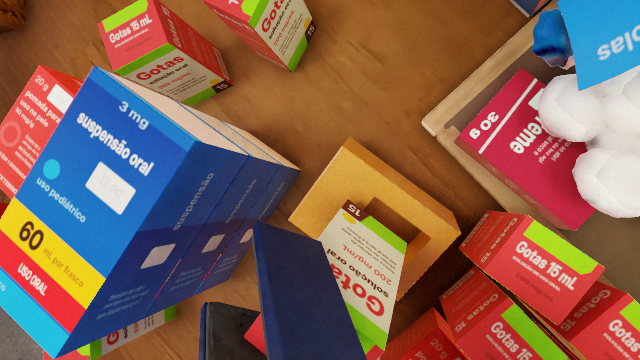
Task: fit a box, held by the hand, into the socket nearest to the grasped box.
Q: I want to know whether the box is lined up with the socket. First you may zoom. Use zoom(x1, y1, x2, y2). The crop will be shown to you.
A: zoom(250, 70, 470, 290)
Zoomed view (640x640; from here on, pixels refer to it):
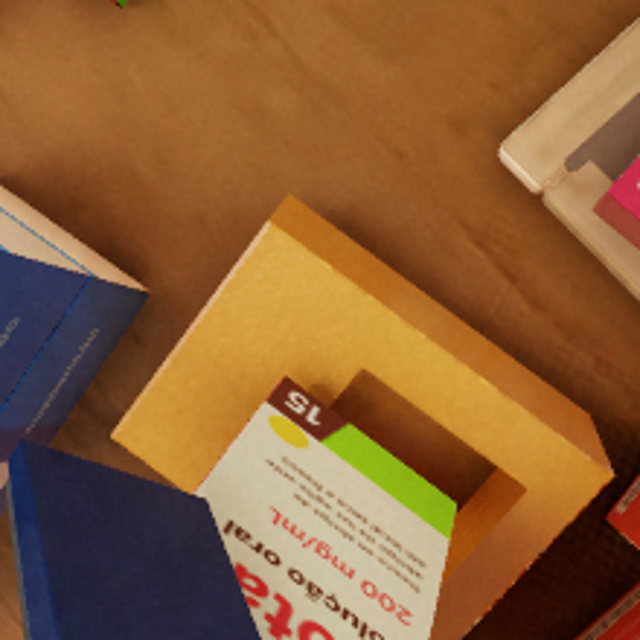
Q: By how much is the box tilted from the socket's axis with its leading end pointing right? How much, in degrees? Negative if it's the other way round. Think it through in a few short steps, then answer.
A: Leading end at [320, 501]
30 mm back along its center line: [284, 573]
If it were straight, that would be at [304, 575]
The difference has a component of 20.0 px left
At about 6.14 px/mm, that's 20.0 / 6.14 = 3.3 mm
Its rear end leans asin(3.3 / 30) = 6° that way, so its leading end points right
Answer: 6
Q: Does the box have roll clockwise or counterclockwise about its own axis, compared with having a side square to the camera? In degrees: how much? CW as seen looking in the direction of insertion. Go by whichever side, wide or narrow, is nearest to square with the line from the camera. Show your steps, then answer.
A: Across its leading end, its midline runs from [236, 438] to [404, 565]
Square to the camera, that would run from [227, 453] to [415, 550]
So it's rolled about 11° clockwise
Answer: Clockwise, 11°
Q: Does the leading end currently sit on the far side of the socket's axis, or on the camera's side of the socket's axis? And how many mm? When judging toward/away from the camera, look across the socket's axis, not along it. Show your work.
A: Leading end at [320, 501], socket at [391, 490]
Gap along the axis ≈ 15.9 mm
Pushed straight in, it lands at [326, 469]
Its miss has a component of 10.5 px towards the camera
Scale that way ≈ 4.61 px/mm
Offset = 10.5 / 4.61 = 2.3 mm
Answer: Camera's side, 2.3 mm
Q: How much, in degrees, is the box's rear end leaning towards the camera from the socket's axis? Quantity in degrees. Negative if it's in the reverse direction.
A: -1
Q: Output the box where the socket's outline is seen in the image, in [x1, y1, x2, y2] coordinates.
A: [261, 366, 528, 609]
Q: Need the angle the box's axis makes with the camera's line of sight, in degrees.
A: 26°
